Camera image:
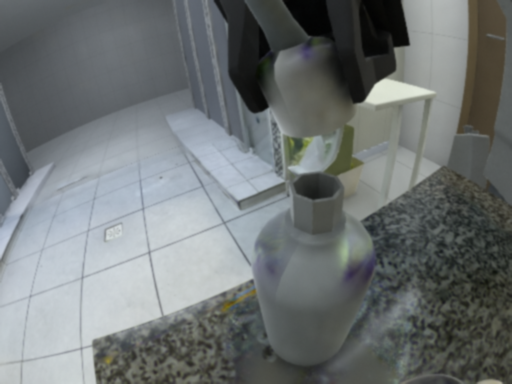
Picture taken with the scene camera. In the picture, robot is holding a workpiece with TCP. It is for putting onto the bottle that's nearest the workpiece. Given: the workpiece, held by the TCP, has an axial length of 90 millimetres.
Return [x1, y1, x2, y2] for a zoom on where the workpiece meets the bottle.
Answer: [110, 0, 400, 290]
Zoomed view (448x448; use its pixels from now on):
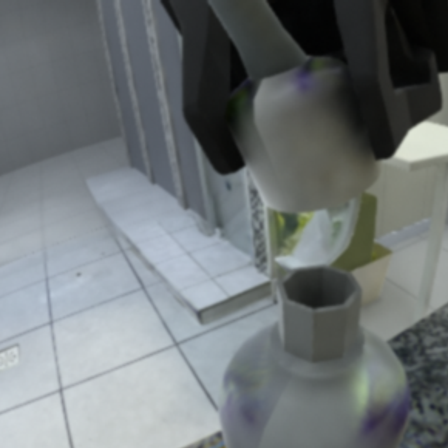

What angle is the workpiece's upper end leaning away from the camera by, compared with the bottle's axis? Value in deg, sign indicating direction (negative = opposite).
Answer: -10

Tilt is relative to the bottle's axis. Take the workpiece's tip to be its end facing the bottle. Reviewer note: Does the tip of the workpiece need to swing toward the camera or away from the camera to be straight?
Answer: The tip needs to swing 10° toward the camera.

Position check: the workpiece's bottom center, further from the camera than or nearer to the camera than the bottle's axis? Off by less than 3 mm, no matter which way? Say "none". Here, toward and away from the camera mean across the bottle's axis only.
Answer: none

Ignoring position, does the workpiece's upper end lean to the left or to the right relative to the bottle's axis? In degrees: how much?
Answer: Left, 15°

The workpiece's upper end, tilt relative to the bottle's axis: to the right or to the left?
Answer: Left

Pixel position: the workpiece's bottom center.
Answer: [319, 176]

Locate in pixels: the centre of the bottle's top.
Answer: [319, 286]

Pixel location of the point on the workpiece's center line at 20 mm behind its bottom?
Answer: [285, 82]

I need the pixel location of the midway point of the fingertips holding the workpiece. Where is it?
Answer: [286, 131]

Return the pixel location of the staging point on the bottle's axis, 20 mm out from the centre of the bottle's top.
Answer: [319, 204]

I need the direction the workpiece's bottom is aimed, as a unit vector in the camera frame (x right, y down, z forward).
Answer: [0.41, 0.68, 0.61]

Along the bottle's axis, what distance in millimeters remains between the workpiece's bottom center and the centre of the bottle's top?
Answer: 26.0 mm

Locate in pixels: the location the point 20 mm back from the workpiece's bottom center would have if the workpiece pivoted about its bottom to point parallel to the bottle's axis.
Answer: [314, 74]

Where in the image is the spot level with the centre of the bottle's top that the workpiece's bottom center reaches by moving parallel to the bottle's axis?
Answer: [320, 285]

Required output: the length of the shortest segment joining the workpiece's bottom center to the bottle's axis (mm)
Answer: 0.4 mm
